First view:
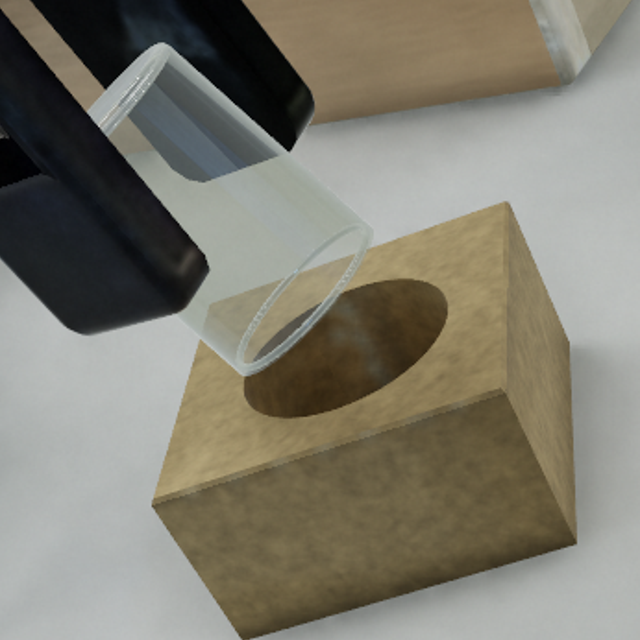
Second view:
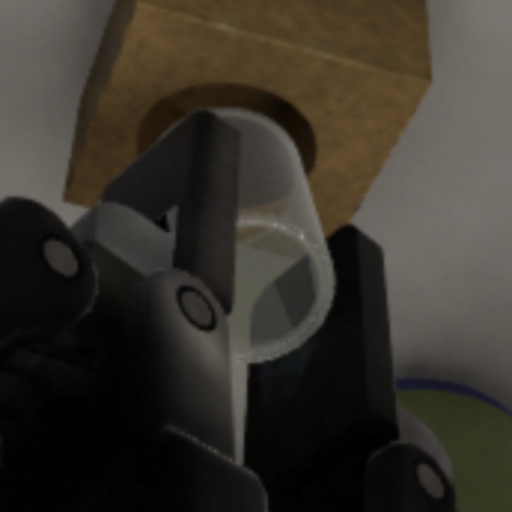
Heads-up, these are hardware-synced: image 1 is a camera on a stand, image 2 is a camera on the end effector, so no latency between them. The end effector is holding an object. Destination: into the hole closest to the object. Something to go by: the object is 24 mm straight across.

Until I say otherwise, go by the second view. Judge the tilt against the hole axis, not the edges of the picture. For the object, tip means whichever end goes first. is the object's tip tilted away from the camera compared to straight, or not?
yes

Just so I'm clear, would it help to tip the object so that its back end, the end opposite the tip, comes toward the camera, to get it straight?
No

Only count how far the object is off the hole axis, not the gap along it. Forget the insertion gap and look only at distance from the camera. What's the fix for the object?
Move it away from the camera.

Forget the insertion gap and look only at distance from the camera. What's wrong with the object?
Too close to the camera.

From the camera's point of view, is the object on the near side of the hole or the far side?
The near side.

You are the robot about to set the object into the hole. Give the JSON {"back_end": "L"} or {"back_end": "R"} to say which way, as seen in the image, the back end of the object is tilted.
{"back_end": "R"}

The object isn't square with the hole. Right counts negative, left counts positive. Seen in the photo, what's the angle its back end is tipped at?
-8°

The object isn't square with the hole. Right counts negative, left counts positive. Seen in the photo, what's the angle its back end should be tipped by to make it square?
8°
